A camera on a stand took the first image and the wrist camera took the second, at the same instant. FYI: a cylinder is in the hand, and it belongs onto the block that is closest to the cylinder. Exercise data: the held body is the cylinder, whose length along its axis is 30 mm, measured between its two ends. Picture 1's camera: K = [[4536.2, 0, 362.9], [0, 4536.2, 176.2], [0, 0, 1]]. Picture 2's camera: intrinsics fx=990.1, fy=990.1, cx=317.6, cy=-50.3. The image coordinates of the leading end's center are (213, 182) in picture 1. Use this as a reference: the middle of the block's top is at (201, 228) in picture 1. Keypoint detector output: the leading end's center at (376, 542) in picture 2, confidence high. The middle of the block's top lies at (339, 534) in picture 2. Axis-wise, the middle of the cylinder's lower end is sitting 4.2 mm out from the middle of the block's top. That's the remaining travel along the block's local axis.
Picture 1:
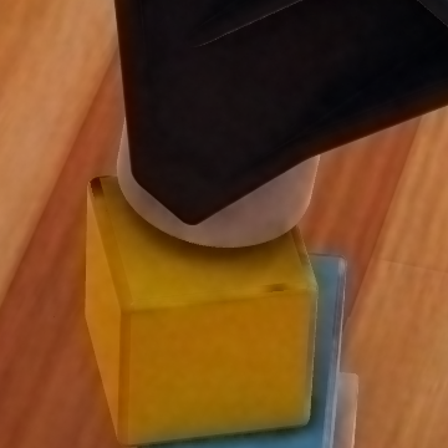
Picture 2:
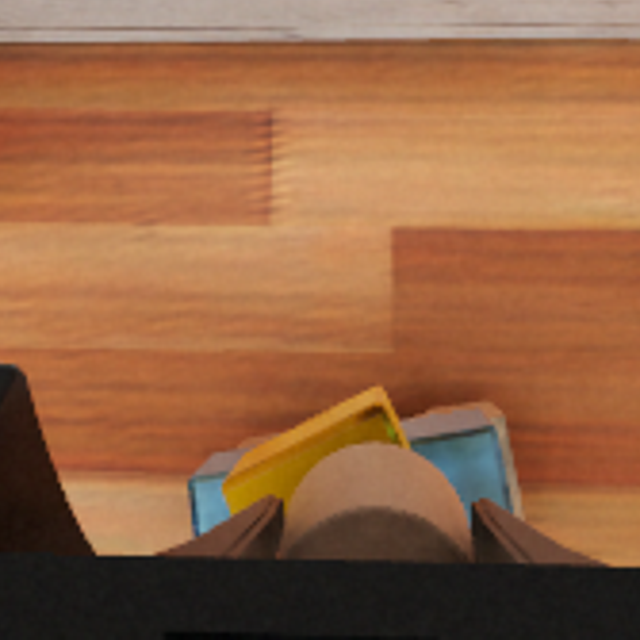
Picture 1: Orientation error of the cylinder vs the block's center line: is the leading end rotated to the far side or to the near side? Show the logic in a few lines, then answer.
If it were straight, the cylinder would be seen about 49° from end-on
It's seen about 48° from end-on
Its back end leans 49 - 48 = 1° to the near side, so its leading end points to the far side
Answer: Far side
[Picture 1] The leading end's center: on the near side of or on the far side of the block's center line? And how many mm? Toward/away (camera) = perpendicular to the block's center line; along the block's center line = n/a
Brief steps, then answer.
Picture 1: leading end at (213, 182), block at (201, 228)
Picture 2: leading end at (376, 542), block at (339, 534)
Let g be the gap along the axis, d the offset away from picture 1's camera, and s the offset to the right in picture 1
s ≈ 1.4 mm
In picture 1 it looks 6.9 mm out along the axis: 0.75 g + 0.66 d = 6.9
In picture 2 it looks 5.8 mm across the axis (right is positive): 0.92 d + 0.39 s = 5.8
Solving: g = 4.2 mm, d = 5.7 mm
Answer: 5.7 mm to the far side
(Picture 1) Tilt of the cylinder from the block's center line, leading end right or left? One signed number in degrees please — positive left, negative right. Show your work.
Leading end at (213, 182)
10 mm back along its center line: (223, 132)
If it were straight, that would be at (215, 131)
The difference has a component of 7.6 px right
At about 6.83 px/mm, that's 7.6 / 6.83 = 1.1 mm
Its back end leans asin(1.1 / 10) = 6° that way, so its leading end points left
Answer: 6
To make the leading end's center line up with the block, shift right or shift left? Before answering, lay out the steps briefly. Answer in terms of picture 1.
Leading end at (213, 182), block at (201, 228)
Gap along the axis ≈ 4.2 mm
Pushed straight on, it lands at (212, 203)
Its miss has a component of 9.6 px right
Scale that way ≈ 6.76 px/mm
Offset = 9.6 / 6.76 = 1.4 mm
Answer: Left
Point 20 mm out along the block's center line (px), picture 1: (206, 125)
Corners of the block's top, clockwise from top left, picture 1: (86, 173), (277, 153), (320, 285), (122, 307)
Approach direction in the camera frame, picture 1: [-0.05, 0.75, 0.65]
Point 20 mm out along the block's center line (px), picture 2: (334, 568)
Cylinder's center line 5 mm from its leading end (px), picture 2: (376, 554)
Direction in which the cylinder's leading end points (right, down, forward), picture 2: [0.06, 0.20, 0.98]
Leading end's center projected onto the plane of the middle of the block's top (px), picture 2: (376, 535)
